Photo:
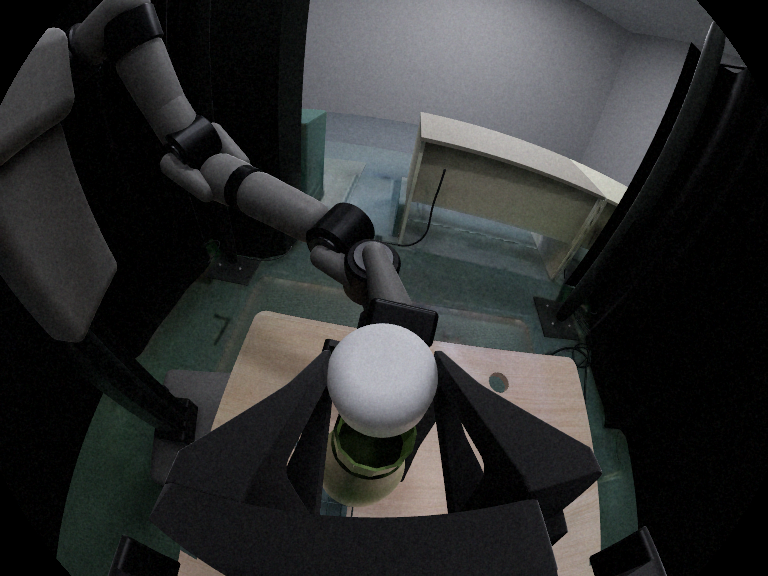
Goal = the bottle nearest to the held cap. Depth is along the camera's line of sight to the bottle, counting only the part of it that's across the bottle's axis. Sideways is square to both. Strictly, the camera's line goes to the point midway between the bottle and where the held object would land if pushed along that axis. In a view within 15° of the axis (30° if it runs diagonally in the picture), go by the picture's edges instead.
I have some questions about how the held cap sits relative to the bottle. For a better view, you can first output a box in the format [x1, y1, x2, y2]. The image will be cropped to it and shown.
[230, 290, 480, 540]
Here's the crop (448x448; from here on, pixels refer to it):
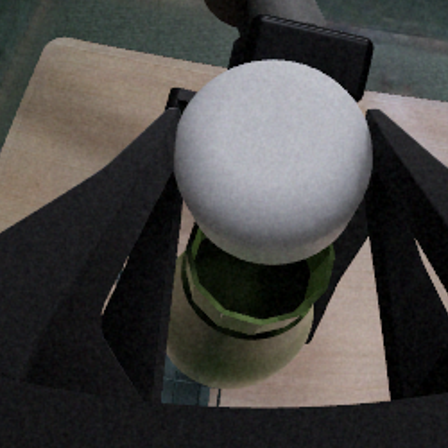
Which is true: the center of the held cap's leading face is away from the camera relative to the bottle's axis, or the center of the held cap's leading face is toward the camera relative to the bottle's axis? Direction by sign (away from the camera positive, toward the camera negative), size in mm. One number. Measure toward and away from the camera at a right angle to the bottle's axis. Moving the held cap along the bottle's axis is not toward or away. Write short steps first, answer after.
Leading end at x=272, y=179, bottle at x=261, y=252
Gap along the axis ≈ 8.8 mm
Pushed straight on, it lands at x=267, y=191
Its miss has a component of 58.3 px away from the camera
Scale that way ≈ 3.62 px/mm
Offset = 58.3 / 3.62 = 16.1 mm
Answer: 16.1
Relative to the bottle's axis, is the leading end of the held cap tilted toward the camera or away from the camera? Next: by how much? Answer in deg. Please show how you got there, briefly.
If it were straight, the held cap would be seen about 24° from end-on
It's seen about 18° from end-on
Its top leans 24 - 18 = 6° toward the camera, so its leading end points away from the camera
Answer: 6 degrees away
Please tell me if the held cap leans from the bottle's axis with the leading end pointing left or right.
right
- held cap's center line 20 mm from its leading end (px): x=273, y=151
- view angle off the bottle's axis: 16 degrees
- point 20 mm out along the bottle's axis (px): x=273, y=230
